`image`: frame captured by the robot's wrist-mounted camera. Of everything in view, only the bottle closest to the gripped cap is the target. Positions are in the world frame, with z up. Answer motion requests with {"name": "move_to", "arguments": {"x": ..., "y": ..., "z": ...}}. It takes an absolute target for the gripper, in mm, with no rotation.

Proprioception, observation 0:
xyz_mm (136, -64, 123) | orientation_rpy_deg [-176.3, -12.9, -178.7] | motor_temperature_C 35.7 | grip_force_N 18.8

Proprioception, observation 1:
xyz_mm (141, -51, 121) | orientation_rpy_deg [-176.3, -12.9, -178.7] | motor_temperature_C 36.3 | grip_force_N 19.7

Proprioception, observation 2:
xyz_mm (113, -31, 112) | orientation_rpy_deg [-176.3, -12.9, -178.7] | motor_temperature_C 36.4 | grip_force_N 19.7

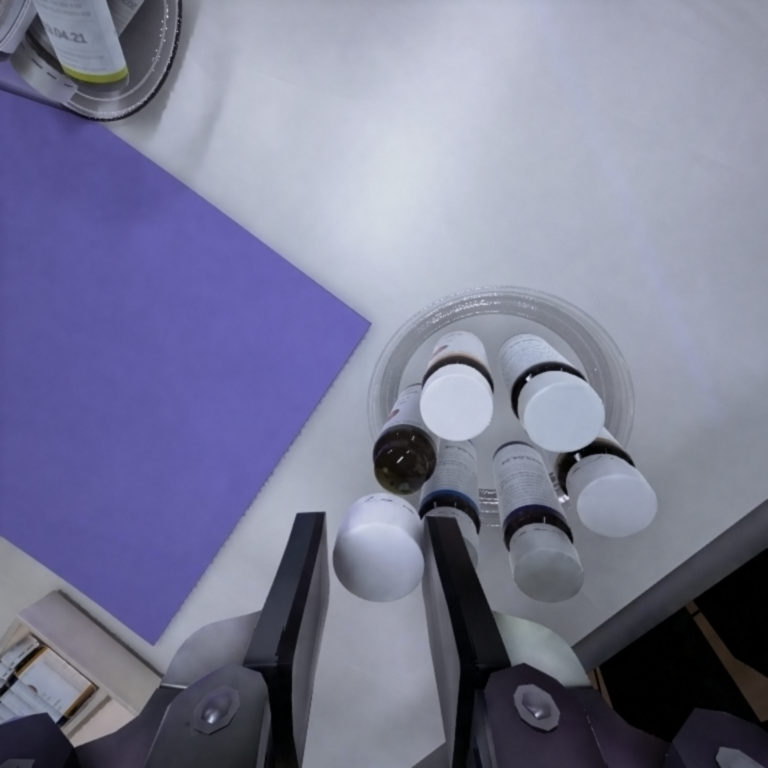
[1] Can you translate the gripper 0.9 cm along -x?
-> {"name": "move_to", "arguments": {"x": 104, "y": -31, "z": 112}}
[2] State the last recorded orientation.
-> [-176.3, -12.9, -178.7]
